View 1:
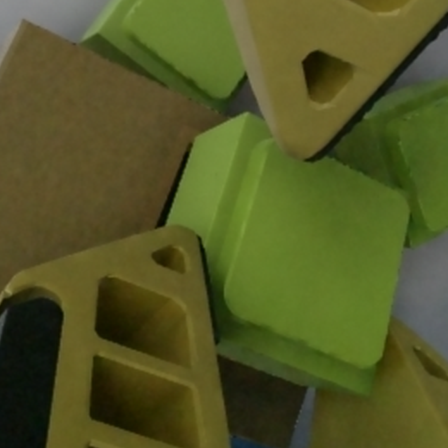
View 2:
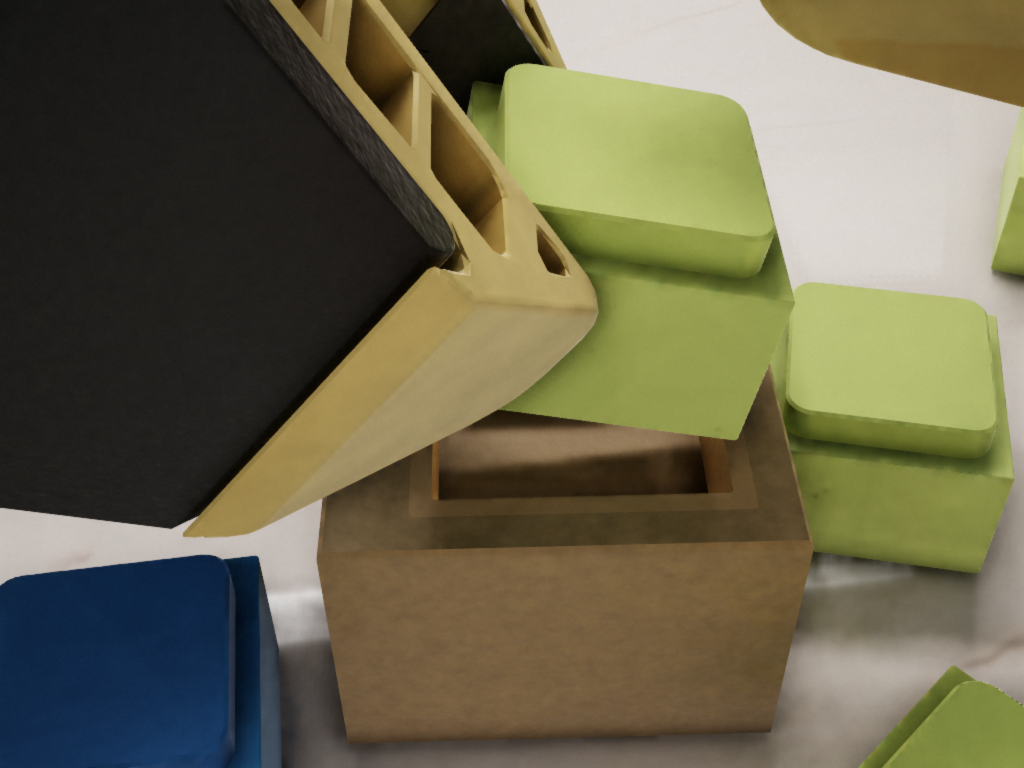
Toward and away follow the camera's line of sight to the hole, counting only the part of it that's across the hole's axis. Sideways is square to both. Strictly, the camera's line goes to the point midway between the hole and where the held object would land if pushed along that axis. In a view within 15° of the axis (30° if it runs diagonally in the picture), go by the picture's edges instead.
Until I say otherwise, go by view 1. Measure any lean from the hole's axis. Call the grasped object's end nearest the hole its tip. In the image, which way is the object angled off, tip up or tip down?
Tip down
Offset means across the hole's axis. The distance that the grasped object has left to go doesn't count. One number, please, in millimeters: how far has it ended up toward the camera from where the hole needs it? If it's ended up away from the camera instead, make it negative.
+1.7 mm
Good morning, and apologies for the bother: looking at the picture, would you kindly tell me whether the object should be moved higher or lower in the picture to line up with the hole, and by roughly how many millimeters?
Lower, by 1.0 mm
